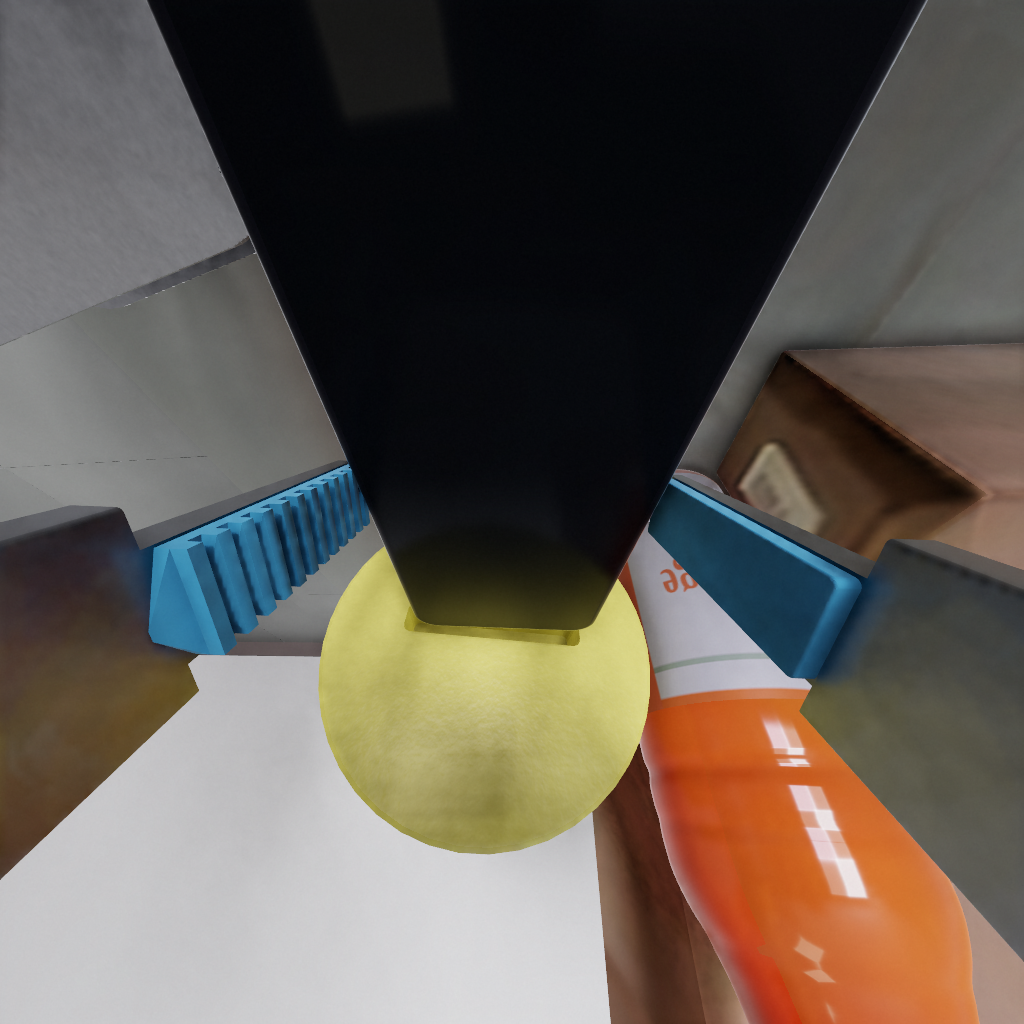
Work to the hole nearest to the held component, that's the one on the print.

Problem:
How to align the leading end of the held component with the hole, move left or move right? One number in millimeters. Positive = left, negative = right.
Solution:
4.4
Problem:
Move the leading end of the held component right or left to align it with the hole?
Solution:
Left
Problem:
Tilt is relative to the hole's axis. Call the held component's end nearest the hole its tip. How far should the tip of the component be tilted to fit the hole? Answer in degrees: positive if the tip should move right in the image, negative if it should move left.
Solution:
-4.4°
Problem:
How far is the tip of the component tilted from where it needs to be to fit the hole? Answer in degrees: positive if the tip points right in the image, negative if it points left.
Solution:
+4.4°
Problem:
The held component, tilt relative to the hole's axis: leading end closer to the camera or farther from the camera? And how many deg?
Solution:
Farther, 0.7°
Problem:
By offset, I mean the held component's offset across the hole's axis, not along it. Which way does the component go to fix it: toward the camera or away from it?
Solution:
Toward the camera, 1.1 mm.
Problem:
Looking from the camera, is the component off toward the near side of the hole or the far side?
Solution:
Far side
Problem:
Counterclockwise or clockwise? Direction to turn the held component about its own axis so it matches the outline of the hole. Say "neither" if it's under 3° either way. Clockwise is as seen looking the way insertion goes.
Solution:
neither
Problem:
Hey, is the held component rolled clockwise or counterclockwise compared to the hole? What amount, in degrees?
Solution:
Counterclockwise, 1.3°
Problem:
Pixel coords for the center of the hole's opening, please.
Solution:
[493, 624]
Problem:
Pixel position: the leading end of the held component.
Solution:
[504, 619]
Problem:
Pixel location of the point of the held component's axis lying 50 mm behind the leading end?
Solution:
[507, 555]
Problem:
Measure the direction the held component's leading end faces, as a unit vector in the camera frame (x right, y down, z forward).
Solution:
[-0.03, 0.68, 0.73]
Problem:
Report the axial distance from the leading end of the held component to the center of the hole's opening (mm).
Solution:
5.0 mm
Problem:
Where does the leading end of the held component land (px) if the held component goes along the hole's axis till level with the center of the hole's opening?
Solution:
[503, 623]
